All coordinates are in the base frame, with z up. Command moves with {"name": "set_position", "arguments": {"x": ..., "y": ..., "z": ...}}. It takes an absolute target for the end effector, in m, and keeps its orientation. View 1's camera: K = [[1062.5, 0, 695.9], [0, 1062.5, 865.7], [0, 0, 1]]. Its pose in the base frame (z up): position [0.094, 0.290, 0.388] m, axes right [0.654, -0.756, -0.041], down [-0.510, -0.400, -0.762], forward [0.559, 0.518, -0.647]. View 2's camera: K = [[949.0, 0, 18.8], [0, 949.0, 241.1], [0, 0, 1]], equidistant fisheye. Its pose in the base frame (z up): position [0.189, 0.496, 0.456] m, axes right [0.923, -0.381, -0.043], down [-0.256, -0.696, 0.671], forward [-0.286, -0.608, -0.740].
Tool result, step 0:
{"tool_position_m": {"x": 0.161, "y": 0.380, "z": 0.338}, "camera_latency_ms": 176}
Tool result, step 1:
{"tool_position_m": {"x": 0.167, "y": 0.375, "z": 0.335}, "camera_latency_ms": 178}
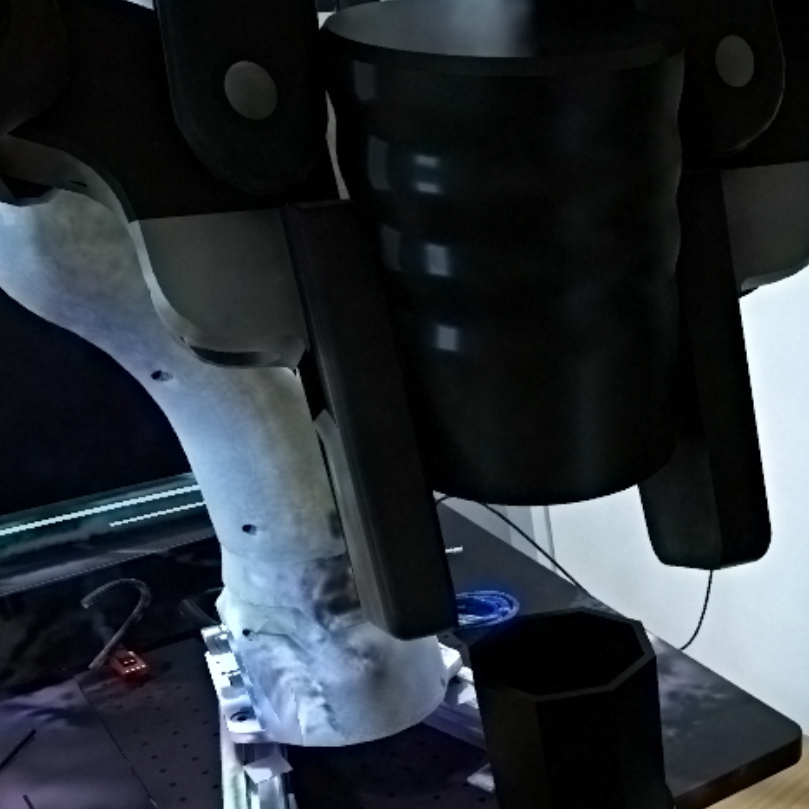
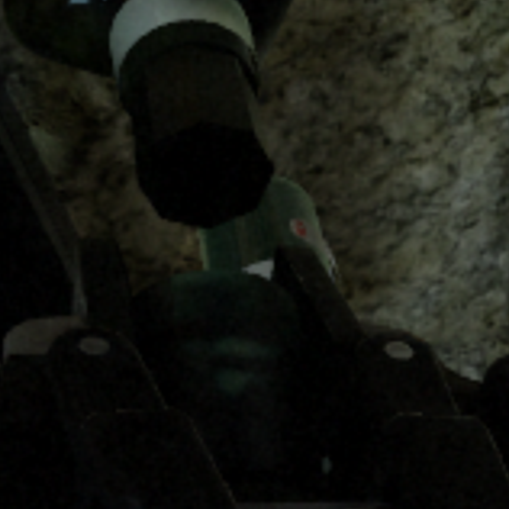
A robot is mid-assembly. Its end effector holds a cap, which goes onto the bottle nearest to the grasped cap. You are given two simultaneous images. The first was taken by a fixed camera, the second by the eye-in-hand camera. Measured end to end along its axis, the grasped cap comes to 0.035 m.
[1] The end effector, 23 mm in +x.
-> {"name": "set_position", "arguments": {"x": 0.190, "y": 0.375, "z": 0.335}}

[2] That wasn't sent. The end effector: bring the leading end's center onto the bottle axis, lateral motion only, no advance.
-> {"name": "set_position", "arguments": {"x": 0.172, "y": 0.381, "z": 0.335}}

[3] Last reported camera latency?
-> 178 ms
